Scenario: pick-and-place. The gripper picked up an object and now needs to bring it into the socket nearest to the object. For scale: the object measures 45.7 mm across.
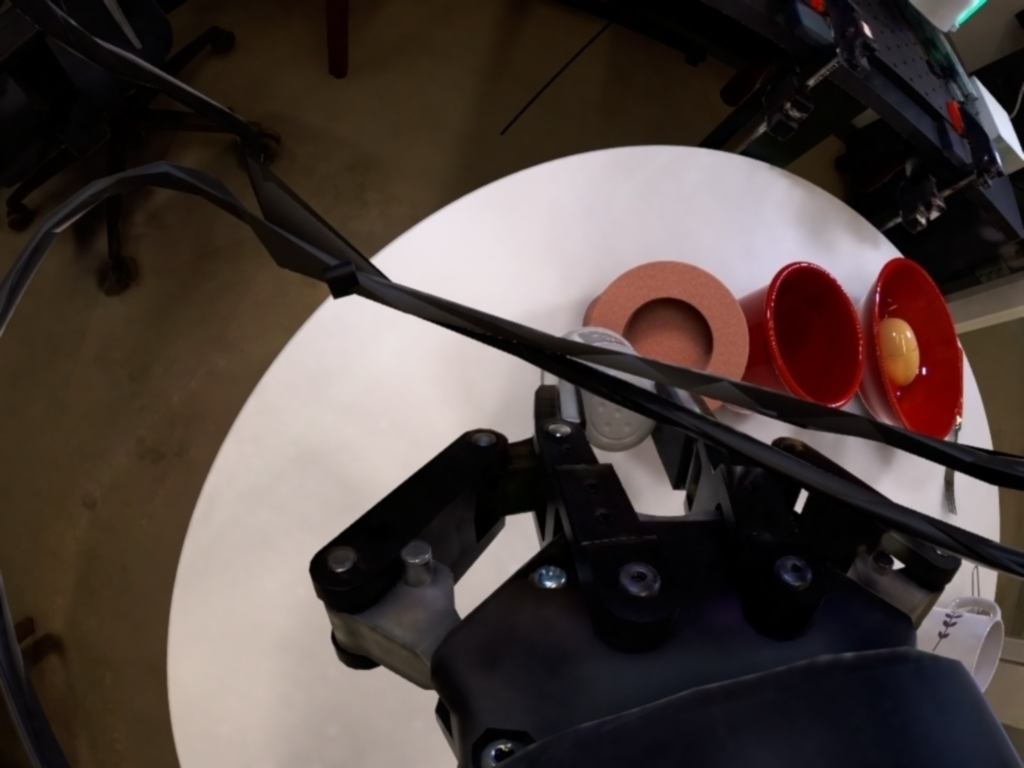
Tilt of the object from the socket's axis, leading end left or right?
left

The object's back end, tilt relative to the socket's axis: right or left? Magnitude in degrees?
20° right

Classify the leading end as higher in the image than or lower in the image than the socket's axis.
lower

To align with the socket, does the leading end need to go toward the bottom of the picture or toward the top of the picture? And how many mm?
10 mm up

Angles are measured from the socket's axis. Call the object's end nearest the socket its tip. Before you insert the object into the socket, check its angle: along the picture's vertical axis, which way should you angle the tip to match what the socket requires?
Up

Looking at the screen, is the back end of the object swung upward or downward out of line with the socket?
upward
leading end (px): [590, 376]
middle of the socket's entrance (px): [667, 344]
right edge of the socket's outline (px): [713, 347]
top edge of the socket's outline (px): [669, 297]
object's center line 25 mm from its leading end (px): [597, 386]
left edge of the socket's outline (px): [621, 340]
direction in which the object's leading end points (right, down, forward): [0.03, -0.17, 0.99]
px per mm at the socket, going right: 1.9

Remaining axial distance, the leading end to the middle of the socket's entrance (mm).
Unclear from nearly end-on: about 41 to 69 mm. A side view would settle it.
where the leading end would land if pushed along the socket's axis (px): [609, 359]
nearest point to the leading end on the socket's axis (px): [659, 359]
